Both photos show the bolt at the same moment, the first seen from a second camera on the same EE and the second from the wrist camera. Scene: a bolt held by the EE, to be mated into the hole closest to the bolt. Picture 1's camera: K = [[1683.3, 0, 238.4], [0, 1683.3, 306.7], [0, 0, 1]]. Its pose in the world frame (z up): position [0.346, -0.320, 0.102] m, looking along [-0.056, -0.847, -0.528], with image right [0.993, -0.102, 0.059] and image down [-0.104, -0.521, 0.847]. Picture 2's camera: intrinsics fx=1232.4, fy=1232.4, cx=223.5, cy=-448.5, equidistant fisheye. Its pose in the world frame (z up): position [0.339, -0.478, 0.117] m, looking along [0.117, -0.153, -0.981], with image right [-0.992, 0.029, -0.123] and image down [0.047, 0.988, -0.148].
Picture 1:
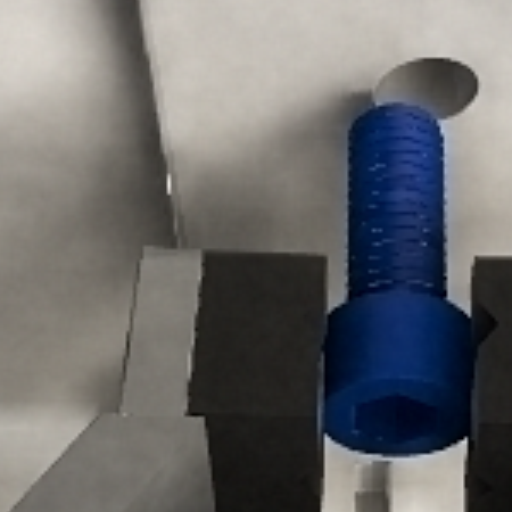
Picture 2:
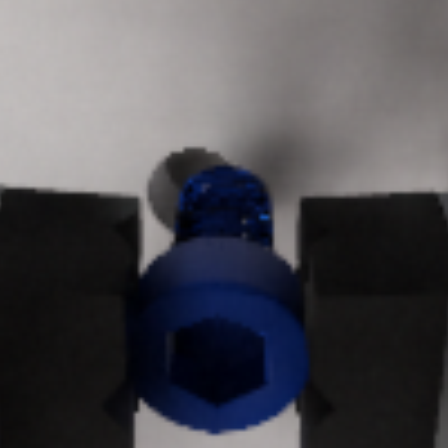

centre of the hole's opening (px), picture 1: (425, 93)
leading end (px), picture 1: (396, 133)
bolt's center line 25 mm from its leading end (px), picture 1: (397, 384)
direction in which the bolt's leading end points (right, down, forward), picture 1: [0.05, -0.84, 0.54]
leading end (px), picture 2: (224, 204)
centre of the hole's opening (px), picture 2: (196, 195)
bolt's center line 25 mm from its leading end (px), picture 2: (218, 338)
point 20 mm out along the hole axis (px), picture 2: (158, 285)
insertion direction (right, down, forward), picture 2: [0.12, 0.15, 0.98]
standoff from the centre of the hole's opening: 3.6 mm
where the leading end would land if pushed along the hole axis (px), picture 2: (229, 190)
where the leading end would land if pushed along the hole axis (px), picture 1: (391, 101)
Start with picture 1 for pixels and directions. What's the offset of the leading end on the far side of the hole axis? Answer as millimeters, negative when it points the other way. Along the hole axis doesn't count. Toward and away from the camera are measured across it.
0.3
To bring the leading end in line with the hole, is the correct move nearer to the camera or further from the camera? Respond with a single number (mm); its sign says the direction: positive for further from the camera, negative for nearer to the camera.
-0.3
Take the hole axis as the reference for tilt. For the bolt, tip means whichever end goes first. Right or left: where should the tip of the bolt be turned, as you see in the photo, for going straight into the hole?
left
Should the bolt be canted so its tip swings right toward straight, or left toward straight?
Left
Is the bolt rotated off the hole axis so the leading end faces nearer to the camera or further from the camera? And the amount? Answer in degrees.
further, 2°
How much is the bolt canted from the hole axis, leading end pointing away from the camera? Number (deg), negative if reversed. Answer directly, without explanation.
2
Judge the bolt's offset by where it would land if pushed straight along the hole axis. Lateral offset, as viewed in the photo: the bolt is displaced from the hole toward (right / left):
Left
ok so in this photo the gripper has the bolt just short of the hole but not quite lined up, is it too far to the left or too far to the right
too far to the left
